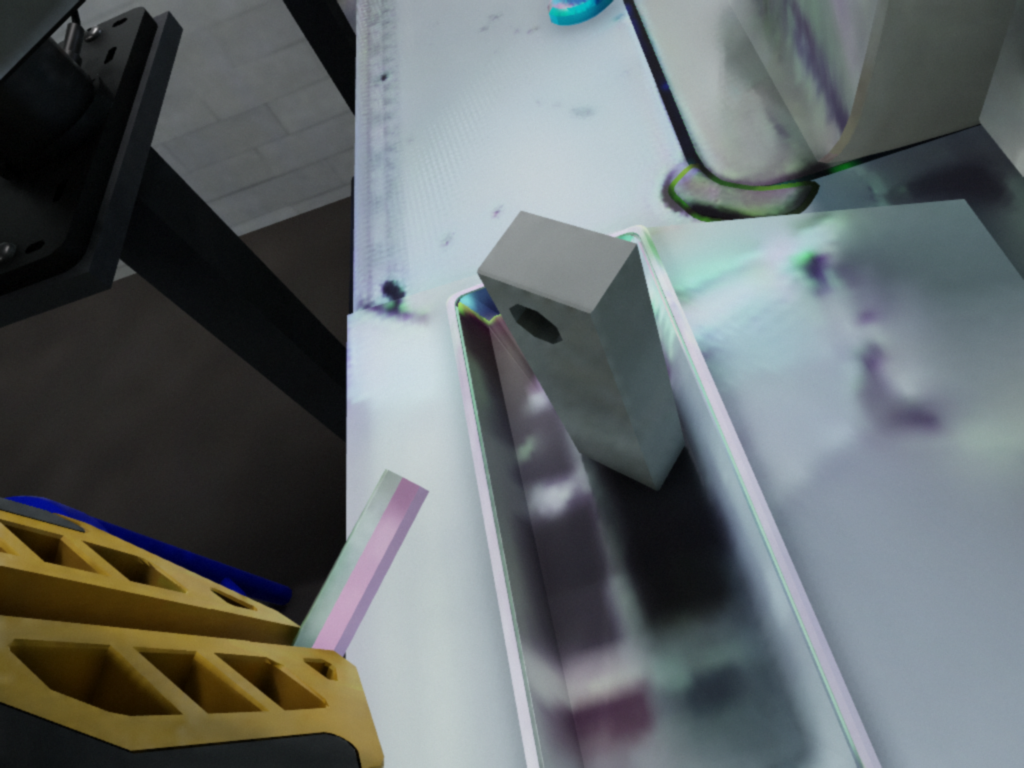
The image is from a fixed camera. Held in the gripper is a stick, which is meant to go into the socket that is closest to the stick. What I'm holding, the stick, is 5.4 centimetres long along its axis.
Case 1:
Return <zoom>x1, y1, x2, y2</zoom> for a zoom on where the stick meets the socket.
<zoom>240, 198, 810, 768</zoom>
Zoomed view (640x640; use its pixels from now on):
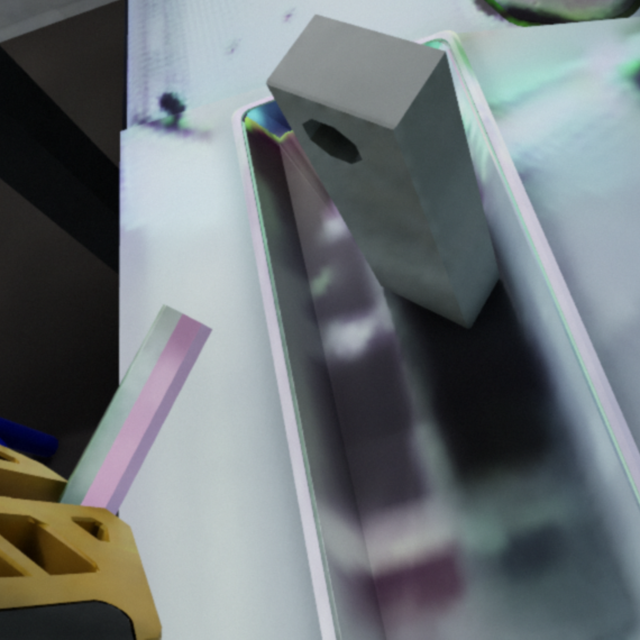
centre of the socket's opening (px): [331, 142]
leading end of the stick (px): [187, 316]
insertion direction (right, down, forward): [0.54, -0.80, 0.27]
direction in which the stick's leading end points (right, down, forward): [0.44, -0.87, 0.22]
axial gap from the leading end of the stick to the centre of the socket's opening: 34.5 mm
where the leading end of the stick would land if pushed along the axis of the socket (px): [317, 129]
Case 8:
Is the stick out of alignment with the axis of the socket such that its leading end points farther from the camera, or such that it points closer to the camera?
closer
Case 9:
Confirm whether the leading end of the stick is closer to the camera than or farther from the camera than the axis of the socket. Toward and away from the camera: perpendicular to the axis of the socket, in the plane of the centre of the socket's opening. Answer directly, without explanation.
closer
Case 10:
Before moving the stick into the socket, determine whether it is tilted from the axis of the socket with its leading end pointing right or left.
left
